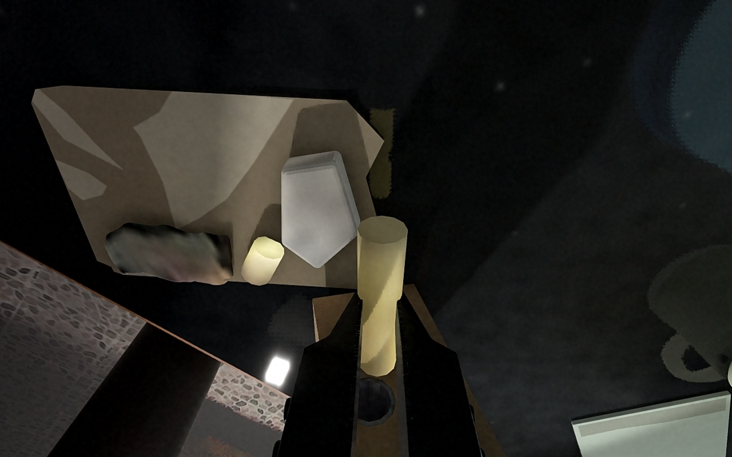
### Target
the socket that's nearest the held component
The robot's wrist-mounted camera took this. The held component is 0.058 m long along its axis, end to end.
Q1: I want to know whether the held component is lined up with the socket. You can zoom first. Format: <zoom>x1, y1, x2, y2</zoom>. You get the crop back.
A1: <zoom>260, 237, 480, 457</zoom>
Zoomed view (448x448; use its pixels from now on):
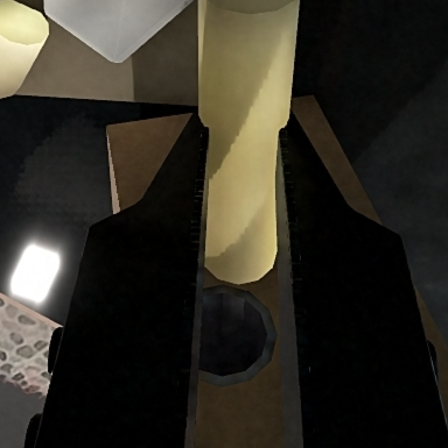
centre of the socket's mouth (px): (222, 332)
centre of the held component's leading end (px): (238, 249)
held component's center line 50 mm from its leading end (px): (247, 30)
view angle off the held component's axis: 36 degrees
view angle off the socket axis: 32 degrees
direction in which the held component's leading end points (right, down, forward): [-0.01, 0.83, 0.56]
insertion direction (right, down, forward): [-0.02, 0.85, 0.53]
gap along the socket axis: 20.9 mm
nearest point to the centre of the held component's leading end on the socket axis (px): (225, 262)
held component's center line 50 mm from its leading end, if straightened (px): (251, 23)
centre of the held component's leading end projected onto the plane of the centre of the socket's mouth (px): (234, 319)

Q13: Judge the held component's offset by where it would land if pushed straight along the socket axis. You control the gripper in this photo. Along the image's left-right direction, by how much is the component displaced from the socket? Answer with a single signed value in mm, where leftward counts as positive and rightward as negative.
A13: -2.1 mm

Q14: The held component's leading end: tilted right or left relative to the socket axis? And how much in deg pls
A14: right, 1 degree

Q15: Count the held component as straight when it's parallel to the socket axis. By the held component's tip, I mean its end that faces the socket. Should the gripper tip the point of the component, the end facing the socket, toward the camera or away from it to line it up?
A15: Toward the camera

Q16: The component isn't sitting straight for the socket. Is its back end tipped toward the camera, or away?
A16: Toward

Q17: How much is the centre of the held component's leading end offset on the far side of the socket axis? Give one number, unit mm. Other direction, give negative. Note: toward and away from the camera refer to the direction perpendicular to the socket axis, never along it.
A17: +3.0

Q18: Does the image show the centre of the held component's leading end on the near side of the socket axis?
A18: no
